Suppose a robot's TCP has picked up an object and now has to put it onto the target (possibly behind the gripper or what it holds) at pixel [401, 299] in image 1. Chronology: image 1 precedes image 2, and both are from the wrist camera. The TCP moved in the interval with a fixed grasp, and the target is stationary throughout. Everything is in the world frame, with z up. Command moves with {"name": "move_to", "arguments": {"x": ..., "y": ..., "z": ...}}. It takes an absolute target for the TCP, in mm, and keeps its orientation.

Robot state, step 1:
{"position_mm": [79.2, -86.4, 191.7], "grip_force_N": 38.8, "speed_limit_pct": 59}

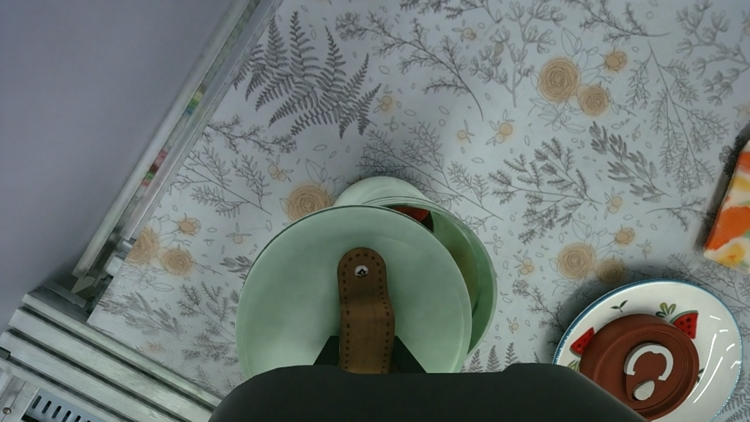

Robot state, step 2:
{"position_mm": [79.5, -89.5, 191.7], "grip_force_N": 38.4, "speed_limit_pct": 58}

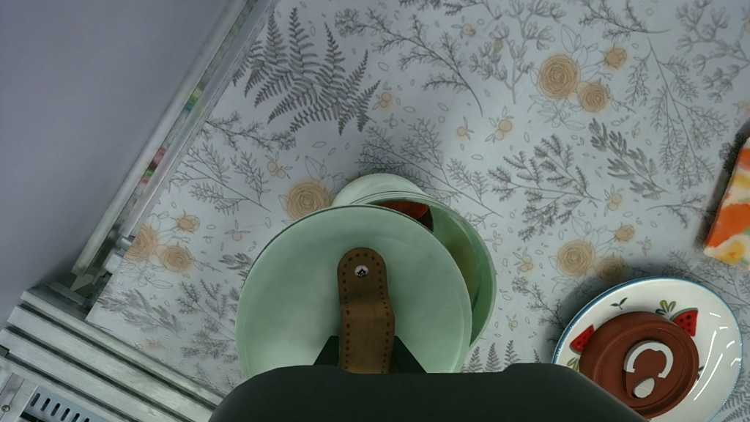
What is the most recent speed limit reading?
58%
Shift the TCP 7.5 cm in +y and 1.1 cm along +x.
{"name": "move_to", "arguments": {"x": 90.5, "y": -14.5, "z": 191.7}}
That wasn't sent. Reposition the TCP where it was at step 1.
{"name": "move_to", "arguments": {"x": 79.2, "y": -86.4, "z": 191.7}}
